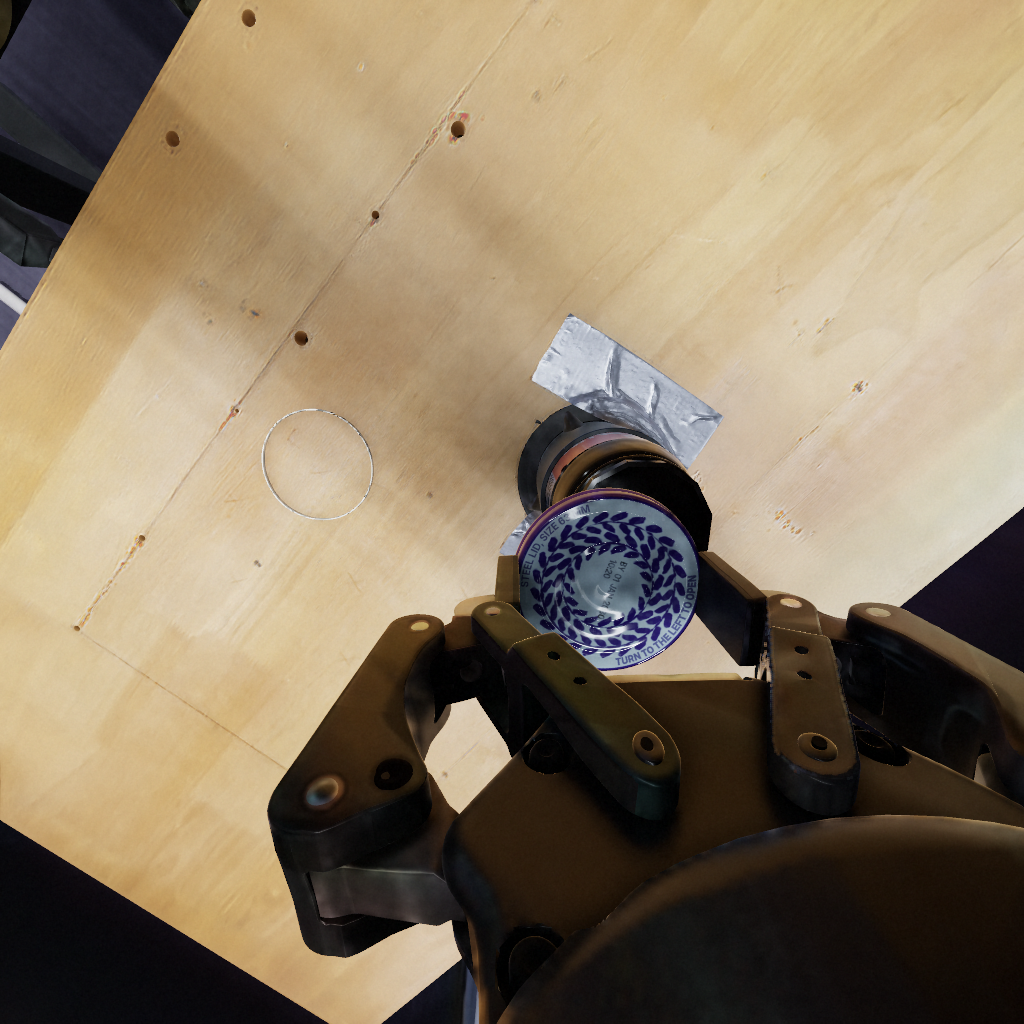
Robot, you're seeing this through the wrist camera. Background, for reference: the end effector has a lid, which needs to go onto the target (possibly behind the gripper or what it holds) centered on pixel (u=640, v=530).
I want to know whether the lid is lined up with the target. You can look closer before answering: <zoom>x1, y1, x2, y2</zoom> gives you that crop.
<zoom>340, 430, 780, 870</zoom>
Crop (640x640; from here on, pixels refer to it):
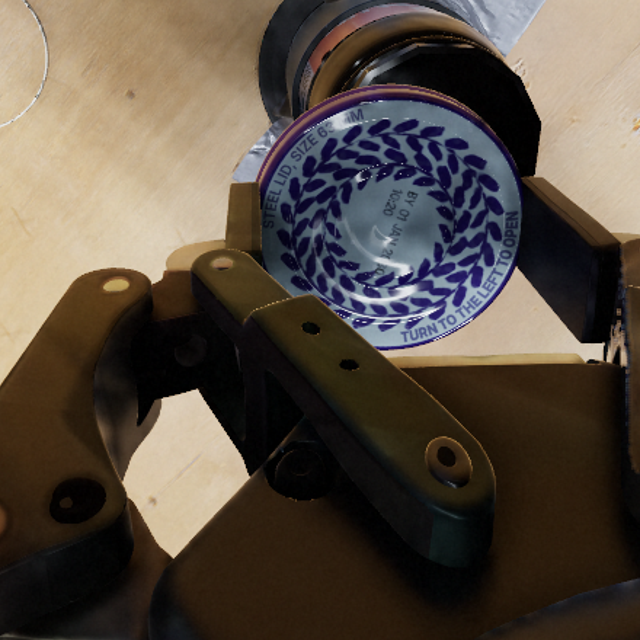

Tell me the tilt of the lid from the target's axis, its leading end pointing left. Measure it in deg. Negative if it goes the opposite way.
2

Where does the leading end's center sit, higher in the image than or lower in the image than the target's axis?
lower
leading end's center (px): (383, 216)
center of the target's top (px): (437, 146)
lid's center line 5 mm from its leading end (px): (388, 223)
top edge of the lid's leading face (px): (390, 83)
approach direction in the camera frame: [0.03, -0.25, 0.97]
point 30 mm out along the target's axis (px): (467, 181)
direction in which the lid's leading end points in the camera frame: [-0.01, -0.23, 0.97]
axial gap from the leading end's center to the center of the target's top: 29.1 mm
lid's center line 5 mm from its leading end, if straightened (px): (387, 224)
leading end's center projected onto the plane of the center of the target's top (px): (367, 177)
